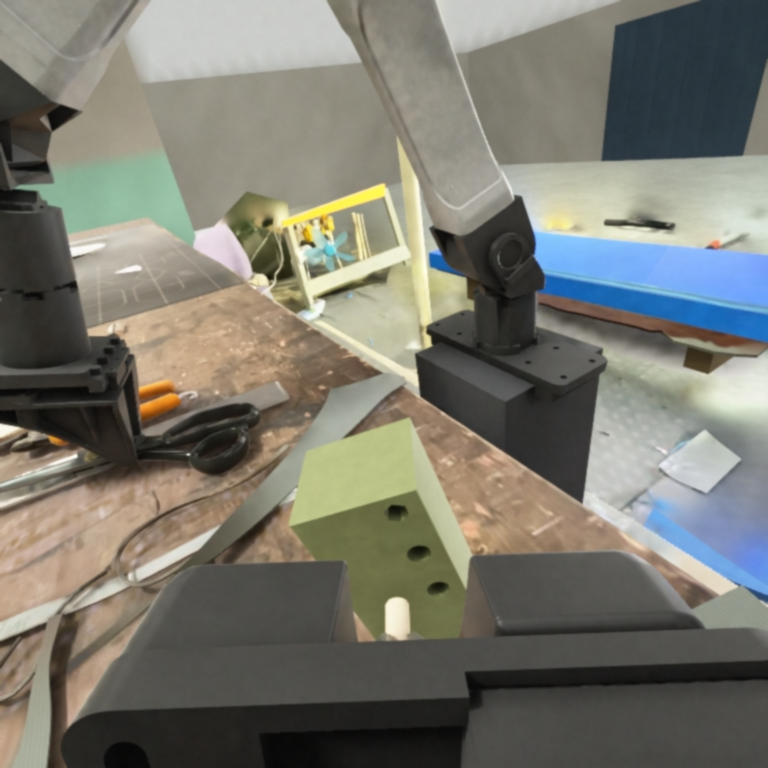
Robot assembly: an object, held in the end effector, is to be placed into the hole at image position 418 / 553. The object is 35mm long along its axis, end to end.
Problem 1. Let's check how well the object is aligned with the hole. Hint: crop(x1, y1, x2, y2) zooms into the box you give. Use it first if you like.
crop(300, 500, 460, 660)
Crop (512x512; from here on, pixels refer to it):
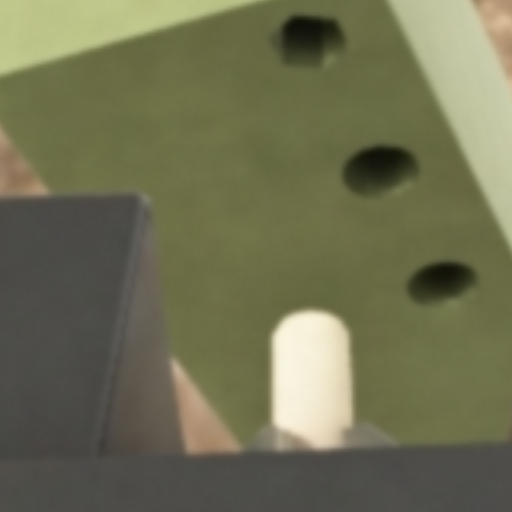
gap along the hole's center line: 15.1 mm
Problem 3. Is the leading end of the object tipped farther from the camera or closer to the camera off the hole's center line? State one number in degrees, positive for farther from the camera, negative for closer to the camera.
-13
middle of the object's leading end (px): [310, 320]
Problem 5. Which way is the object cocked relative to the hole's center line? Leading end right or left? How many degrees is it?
right, 1°
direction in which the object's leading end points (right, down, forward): [0.00, -0.69, 0.73]
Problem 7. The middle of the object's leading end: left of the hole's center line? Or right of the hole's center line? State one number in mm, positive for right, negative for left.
-8.9
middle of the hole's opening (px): [380, 172]
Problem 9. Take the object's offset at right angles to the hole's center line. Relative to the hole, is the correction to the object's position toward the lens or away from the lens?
Toward the lens
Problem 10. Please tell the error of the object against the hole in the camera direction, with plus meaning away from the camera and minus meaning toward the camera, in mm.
+4.9 mm
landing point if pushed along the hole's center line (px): [307, 201]
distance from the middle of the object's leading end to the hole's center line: 10.1 mm
